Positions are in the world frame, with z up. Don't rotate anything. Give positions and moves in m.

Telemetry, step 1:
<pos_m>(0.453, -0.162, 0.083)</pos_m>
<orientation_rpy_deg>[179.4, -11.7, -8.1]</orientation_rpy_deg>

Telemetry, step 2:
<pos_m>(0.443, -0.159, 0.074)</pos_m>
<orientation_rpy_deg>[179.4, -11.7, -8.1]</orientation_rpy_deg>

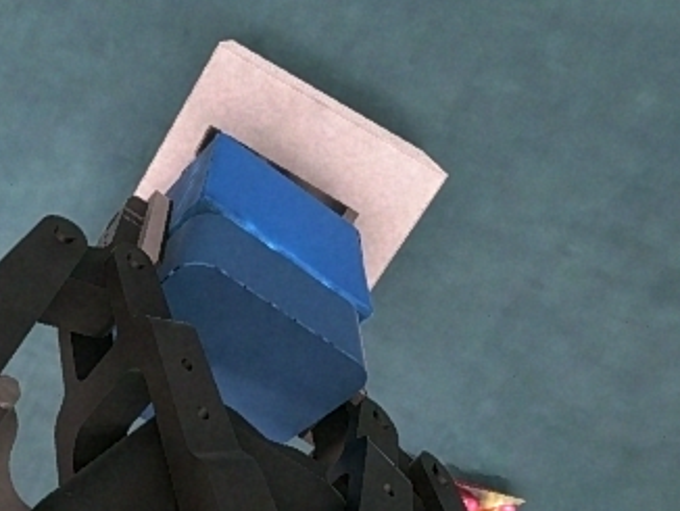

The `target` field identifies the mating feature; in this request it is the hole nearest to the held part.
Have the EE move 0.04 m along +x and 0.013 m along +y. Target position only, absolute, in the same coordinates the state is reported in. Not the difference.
(0.483, -0.146, 0.074)
